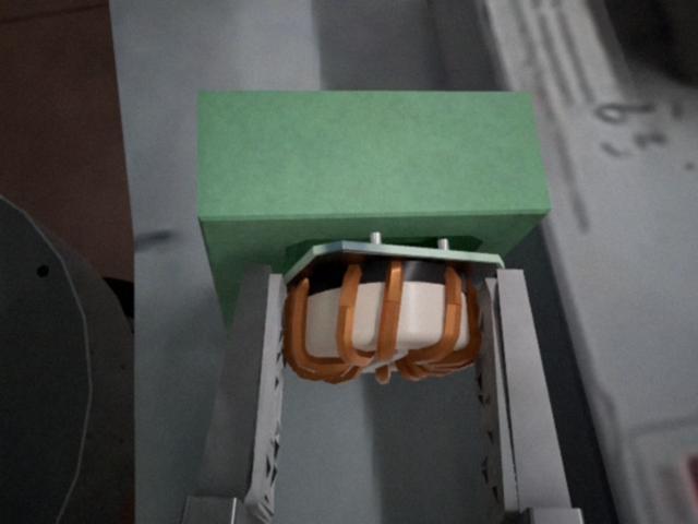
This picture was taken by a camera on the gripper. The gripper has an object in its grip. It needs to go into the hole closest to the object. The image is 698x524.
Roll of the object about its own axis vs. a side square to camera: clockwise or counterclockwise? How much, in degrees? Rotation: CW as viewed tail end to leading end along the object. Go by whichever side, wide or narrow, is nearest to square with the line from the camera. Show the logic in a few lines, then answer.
Across its leading end, its midline runs from [340, 258] to [411, 263]
Square to the camera, that would run from [337, 264] to [415, 258]
So it's rolled about 26° clockwise
So: Clockwise, 26°
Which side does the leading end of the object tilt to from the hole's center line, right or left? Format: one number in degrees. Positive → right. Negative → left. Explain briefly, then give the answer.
Leading end at [376, 261]
20 mm back along its center line: [384, 366]
If it were straight, that would be at [386, 366]
The difference has a component of 1.7 px left
At about 5.59 px/mm, that's 1.7 / 5.59 = 0.3 mm
Its tail end leans asin(0.3 / 20) = 1° that way, so its leading end points right
So: 1
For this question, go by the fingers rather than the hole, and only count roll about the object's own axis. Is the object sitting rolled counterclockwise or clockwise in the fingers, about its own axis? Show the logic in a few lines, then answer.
Across its leading end, its midline runs from [340, 258] to [411, 263]
Square in the fingers, that would run from [337, 263] to [415, 258]
So it's rolled about 24° clockwise
So: Clockwise
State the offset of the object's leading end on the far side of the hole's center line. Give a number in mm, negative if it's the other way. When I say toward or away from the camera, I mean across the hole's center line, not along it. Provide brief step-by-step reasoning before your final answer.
Leading end at [376, 261], hole at [374, 270]
Gap along the axis ≈ 2.1 mm
Pushed straight in, it lands at [375, 250]
Its miss has a component of 19.1 px towards the camera
Scale that way ≈ 1.6 px/mm
Offset = 19.1 / 1.6 = 11.9 mm
So: -11.9
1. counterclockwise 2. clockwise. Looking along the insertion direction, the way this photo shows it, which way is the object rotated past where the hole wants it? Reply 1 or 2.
2
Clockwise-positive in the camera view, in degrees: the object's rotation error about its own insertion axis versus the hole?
16°
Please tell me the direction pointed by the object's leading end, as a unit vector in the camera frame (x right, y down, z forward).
[-0.06, -0.95, 0.32]
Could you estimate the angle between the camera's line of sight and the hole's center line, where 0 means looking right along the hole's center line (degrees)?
72°
